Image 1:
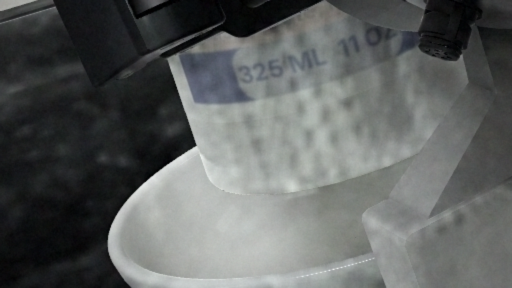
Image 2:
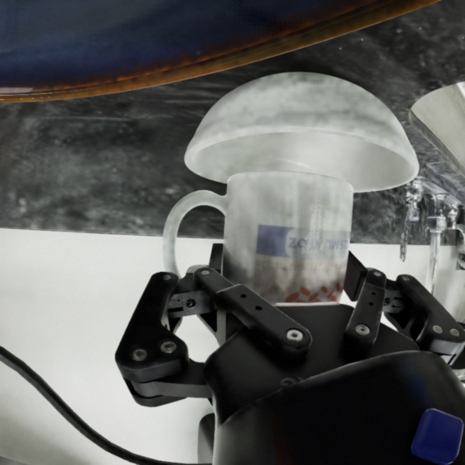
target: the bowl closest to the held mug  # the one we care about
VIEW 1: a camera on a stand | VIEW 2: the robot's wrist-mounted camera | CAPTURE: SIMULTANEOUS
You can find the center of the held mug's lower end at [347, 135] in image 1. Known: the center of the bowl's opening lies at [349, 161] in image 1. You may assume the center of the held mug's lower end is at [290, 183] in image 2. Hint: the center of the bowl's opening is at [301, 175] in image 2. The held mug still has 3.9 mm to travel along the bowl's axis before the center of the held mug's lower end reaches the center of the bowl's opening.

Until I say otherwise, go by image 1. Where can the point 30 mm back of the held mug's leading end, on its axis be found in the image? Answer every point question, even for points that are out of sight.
[315, 36]
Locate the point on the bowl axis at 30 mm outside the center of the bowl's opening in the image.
[317, 62]
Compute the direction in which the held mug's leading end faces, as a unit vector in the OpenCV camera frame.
[0.30, 0.91, 0.28]
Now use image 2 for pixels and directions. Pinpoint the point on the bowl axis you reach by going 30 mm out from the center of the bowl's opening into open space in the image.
[299, 223]
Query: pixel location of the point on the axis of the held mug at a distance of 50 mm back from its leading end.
[284, 259]
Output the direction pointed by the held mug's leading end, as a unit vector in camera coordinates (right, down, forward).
[0.07, -1.00, -0.07]
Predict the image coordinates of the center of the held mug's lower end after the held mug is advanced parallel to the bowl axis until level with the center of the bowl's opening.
[290, 177]
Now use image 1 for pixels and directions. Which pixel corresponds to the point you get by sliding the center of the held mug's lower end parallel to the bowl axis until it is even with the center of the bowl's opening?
[351, 148]
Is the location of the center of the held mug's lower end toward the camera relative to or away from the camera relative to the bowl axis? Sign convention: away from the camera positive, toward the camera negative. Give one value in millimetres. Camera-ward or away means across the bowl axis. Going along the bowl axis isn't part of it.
10.3
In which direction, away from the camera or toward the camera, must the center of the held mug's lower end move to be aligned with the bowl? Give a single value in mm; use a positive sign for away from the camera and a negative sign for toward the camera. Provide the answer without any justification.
-10.3
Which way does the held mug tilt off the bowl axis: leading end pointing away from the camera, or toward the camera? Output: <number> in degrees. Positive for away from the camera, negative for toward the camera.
-2
